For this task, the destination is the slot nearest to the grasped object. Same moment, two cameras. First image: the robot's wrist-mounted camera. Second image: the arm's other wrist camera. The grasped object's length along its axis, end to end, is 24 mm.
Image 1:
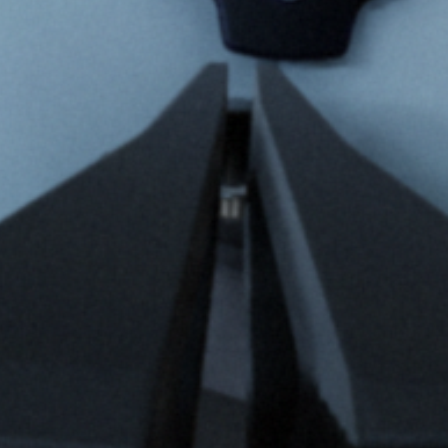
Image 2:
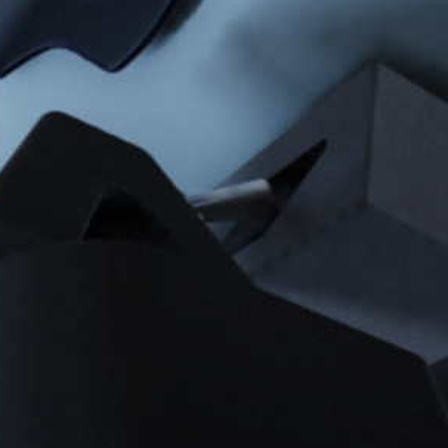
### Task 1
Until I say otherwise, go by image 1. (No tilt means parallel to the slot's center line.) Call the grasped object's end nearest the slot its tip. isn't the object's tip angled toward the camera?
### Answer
yes
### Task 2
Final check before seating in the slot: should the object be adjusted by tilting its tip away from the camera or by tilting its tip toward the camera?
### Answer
It should be adjusted by tilting its tip 3° away from the camera.
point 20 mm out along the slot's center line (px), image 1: [281, 125]
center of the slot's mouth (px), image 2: [264, 207]
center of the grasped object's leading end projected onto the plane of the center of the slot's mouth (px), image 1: [227, 250]
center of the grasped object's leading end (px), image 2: [231, 258]
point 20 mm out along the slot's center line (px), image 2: [126, 135]
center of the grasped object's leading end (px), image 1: [228, 247]
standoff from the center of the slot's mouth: 0.7 mm
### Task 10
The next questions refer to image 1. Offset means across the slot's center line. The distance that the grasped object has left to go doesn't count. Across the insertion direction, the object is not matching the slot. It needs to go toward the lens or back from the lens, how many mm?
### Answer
Back from the lens, 3.9 mm.
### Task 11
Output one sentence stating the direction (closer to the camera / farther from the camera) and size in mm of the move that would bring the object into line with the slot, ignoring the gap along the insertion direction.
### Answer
Move it 3.9 mm farther from the camera.
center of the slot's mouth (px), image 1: [270, 238]
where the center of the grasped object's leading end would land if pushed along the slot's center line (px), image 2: [236, 260]
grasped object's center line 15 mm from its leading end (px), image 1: [234, 160]
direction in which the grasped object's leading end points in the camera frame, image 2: [0.83, 0.49, 0.26]
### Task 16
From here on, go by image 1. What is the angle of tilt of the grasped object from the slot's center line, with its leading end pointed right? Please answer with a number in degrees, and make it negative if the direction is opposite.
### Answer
0
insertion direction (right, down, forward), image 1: [-0.03, 0.79, 0.61]
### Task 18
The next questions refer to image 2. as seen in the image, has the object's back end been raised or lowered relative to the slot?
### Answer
it's been raised.
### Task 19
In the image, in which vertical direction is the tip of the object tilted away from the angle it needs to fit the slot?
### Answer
Down
